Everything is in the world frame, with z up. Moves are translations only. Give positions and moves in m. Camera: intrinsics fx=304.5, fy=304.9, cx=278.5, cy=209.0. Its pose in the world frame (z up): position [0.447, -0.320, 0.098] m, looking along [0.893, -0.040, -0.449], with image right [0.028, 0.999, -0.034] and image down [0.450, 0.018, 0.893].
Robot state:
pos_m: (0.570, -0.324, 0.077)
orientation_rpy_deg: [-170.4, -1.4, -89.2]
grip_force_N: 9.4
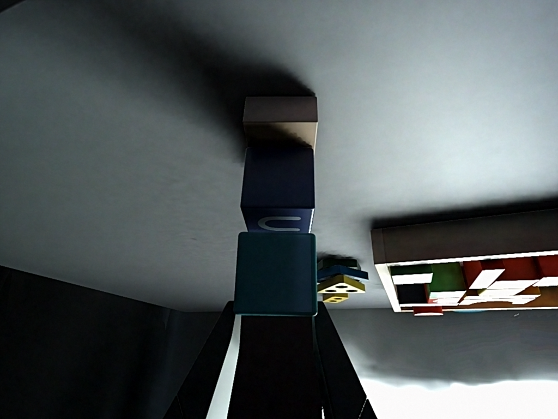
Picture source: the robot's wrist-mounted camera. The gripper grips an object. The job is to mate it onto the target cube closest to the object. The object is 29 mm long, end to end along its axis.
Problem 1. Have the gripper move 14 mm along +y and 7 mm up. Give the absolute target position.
(0.570, -0.310, 0.084)
